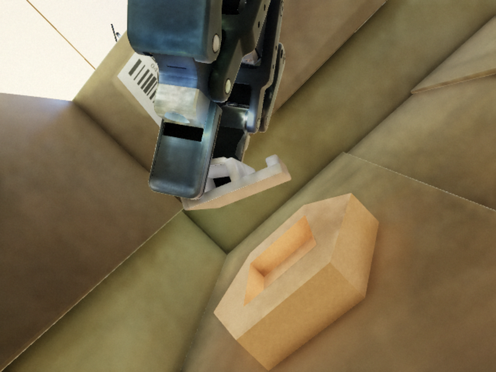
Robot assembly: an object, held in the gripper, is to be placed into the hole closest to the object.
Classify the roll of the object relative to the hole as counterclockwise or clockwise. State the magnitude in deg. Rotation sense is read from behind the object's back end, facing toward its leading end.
0 deg
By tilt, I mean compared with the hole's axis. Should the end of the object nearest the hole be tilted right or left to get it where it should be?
right
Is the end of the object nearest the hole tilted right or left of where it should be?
left
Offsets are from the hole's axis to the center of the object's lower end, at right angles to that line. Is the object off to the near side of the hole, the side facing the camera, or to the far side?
near
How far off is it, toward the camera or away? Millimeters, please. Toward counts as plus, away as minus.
+12.5 mm
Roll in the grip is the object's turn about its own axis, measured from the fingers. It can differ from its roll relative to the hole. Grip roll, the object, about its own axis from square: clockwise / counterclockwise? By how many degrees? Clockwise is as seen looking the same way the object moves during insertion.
counterclockwise, 1 deg
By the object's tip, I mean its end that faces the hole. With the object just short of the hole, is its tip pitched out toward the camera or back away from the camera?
Out toward the camera
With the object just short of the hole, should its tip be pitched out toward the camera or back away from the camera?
Back away from the camera
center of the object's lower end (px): [244, 193]
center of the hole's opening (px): [277, 255]
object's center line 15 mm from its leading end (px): [233, 162]
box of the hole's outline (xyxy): [243, 214, 316, 307]
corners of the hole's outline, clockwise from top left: [250, 263], [305, 214], [316, 244], [243, 307]
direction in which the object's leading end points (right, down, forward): [0.34, 0.93, -0.12]
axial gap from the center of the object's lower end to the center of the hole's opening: 35.1 mm
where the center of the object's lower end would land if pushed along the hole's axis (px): [297, 247]
